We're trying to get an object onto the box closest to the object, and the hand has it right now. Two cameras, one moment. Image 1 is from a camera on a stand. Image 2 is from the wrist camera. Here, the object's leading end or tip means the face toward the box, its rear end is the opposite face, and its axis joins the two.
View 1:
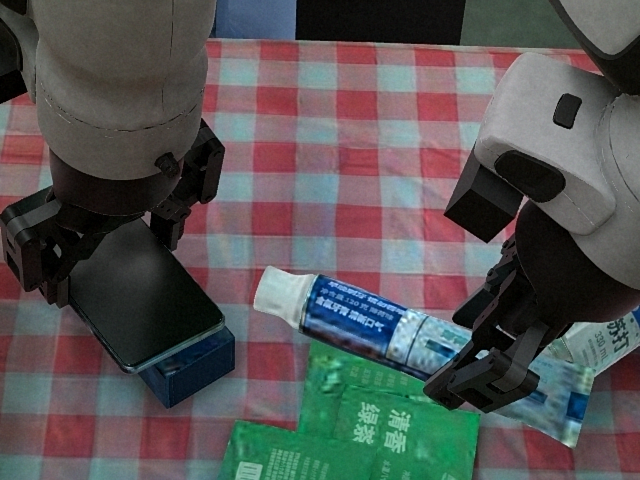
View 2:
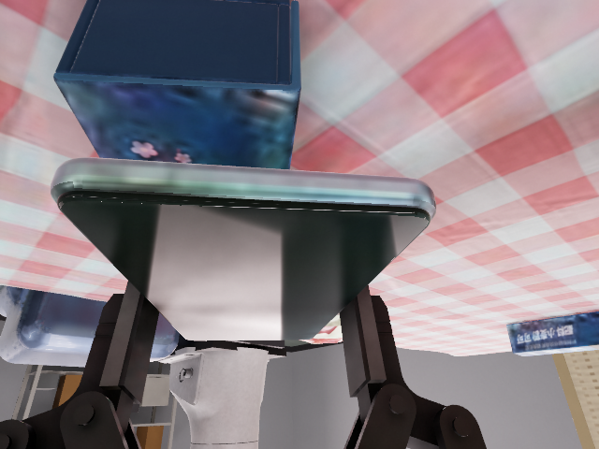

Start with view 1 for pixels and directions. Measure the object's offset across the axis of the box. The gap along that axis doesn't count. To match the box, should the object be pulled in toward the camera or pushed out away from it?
Pushed out
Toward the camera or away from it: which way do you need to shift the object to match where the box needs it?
Away
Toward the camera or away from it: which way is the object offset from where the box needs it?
Toward
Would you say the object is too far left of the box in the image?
Yes
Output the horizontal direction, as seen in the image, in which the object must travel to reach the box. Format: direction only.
right
